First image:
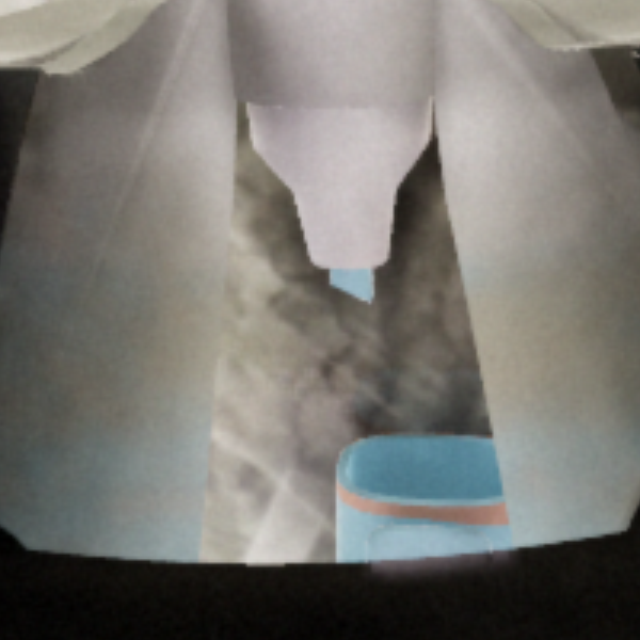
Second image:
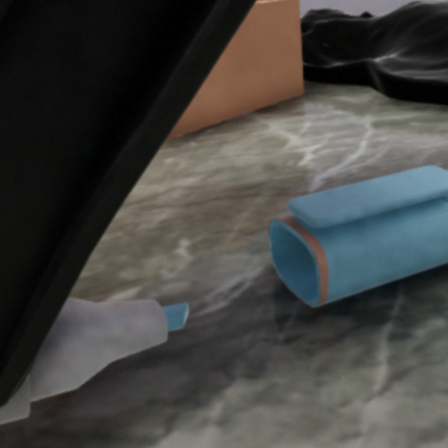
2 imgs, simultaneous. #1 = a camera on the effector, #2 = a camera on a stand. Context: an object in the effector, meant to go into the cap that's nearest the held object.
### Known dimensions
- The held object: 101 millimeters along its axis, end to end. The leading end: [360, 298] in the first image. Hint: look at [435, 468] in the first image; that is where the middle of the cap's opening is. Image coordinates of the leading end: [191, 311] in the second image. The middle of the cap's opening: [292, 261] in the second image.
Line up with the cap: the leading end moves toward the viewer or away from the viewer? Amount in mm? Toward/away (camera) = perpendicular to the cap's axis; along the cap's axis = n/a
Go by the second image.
away, 8.4 mm

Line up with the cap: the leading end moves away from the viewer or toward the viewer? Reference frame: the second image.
away

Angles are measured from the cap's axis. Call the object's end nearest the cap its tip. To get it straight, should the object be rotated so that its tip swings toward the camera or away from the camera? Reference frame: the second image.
Toward the camera

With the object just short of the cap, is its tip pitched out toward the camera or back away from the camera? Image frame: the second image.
Back away from the camera

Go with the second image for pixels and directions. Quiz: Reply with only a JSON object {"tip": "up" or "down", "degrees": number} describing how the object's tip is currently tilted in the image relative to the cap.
{"tip": "down", "degrees": 5}

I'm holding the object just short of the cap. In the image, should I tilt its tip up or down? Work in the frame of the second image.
Up
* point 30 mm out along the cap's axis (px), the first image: [443, 250]
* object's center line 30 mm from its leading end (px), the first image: [345, 58]
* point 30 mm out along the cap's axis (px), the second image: [144, 305]
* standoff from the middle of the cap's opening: 24.1 mm
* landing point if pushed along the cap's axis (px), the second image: [313, 273]
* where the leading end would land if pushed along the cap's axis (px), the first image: [358, 470]
